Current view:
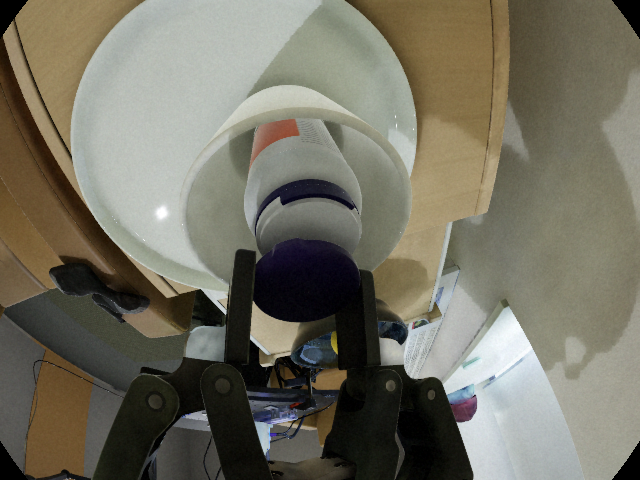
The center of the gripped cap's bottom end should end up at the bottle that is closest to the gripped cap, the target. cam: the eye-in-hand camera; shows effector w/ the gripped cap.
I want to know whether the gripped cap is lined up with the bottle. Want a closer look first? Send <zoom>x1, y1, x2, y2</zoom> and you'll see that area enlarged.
<zoom>220, 130, 410, 320</zoom>
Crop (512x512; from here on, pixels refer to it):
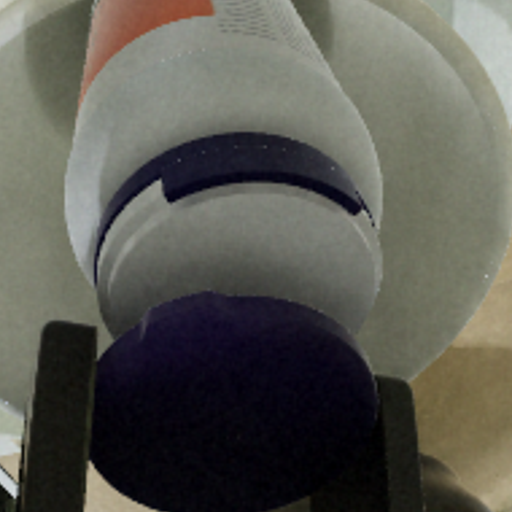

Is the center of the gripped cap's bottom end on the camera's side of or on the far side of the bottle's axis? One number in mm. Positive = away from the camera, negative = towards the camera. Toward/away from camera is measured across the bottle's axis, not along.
9.9

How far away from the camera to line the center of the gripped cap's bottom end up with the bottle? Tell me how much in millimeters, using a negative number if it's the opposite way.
-9.9

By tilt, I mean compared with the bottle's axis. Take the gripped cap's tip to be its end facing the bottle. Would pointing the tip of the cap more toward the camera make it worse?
No

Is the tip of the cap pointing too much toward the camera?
No

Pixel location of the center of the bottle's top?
(245, 306)

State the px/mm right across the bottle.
7.8

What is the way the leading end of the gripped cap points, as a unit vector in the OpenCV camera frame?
[-0.16, -0.61, 0.78]

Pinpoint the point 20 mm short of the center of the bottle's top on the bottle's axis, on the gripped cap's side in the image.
(269, 431)

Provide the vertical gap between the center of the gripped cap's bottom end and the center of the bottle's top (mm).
7.9

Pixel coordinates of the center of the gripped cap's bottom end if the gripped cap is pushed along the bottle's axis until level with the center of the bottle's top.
(221, 362)

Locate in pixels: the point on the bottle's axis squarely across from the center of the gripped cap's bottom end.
(254, 351)
